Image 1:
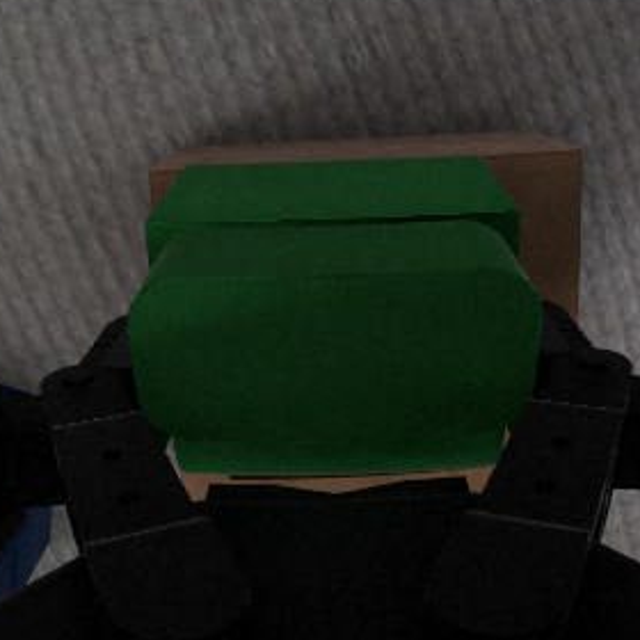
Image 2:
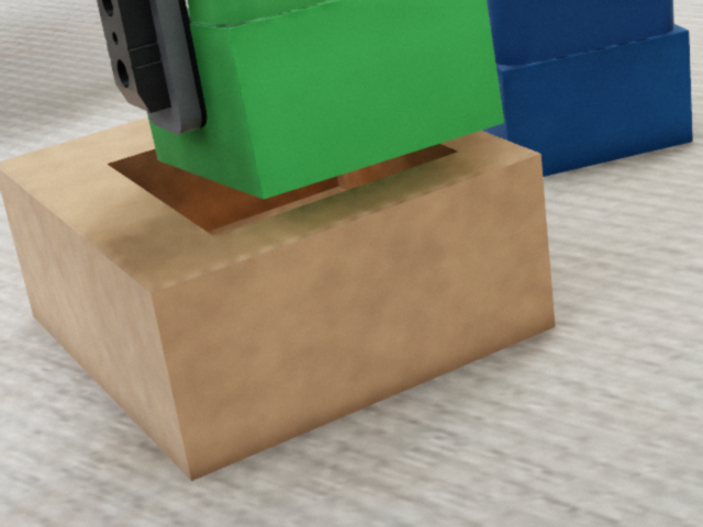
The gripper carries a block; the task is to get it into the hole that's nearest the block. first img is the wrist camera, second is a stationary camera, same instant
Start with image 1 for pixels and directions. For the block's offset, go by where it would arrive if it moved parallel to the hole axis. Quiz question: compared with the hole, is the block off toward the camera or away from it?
Toward it
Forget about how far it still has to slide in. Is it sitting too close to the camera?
Yes
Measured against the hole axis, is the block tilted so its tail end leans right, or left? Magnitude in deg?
left, 1°
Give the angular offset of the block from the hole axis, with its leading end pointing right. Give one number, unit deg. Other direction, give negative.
1
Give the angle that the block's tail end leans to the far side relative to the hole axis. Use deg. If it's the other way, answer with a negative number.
7
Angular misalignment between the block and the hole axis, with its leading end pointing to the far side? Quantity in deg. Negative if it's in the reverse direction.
-7
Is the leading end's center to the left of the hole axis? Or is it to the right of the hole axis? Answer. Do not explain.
left
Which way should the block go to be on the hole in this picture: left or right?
right
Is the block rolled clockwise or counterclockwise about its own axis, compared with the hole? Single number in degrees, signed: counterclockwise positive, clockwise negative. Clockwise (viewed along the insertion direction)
-1
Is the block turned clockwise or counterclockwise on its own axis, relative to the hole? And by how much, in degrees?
clockwise, 1°
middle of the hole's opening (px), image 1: (356, 362)
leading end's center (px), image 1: (336, 296)
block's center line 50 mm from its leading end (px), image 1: (337, 425)
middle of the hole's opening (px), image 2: (276, 157)
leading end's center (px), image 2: (324, 142)
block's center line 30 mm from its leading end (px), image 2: (300, 18)
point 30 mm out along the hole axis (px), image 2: (256, 43)
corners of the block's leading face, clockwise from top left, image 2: (157, 160), (372, 97), (505, 122), (263, 199)
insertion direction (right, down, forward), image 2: [0.13, 0.90, 0.42]
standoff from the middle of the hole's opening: 7.9 mm
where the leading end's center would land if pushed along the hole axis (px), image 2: (328, 172)
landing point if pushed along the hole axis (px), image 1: (335, 285)
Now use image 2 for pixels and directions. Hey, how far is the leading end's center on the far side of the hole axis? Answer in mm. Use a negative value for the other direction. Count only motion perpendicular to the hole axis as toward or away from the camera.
-16.1
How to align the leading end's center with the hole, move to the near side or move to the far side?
far side
